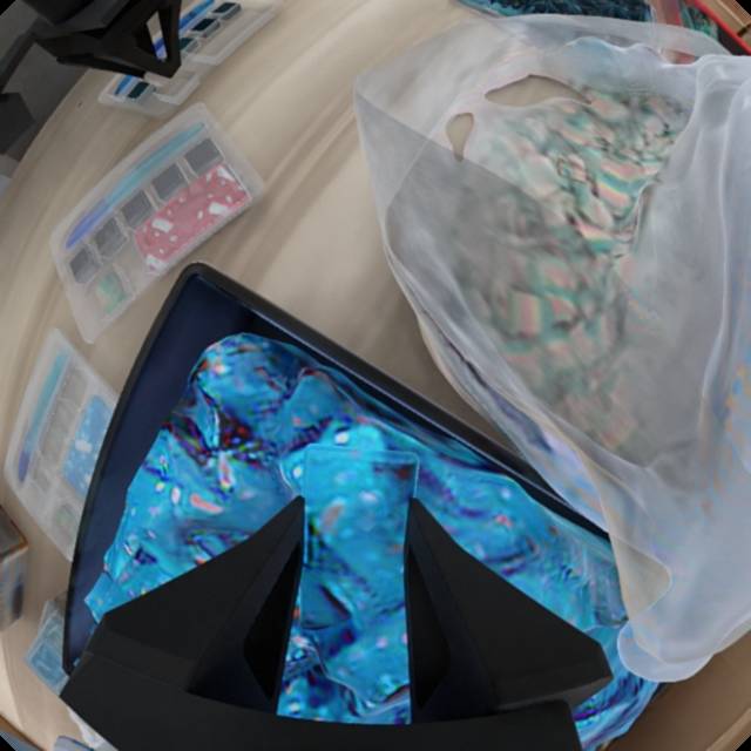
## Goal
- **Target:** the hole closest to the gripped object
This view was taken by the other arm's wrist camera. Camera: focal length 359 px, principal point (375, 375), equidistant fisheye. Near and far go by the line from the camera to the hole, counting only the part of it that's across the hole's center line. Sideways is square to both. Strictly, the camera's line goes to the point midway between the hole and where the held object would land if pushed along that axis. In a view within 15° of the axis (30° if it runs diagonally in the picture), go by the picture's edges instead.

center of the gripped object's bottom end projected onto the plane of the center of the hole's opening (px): (169, 85)
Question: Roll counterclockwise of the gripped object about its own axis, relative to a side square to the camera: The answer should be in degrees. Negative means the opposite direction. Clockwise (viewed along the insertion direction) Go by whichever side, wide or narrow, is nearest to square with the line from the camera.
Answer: 21
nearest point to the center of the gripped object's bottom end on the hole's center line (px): (168, 73)
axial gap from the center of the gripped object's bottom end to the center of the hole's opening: 10.7 mm
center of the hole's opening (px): (173, 82)
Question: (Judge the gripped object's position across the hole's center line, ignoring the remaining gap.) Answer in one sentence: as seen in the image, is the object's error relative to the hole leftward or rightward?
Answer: Its error is leftward.
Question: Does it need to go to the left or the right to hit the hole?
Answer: right
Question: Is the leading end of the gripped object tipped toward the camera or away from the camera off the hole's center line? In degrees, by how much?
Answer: 0°
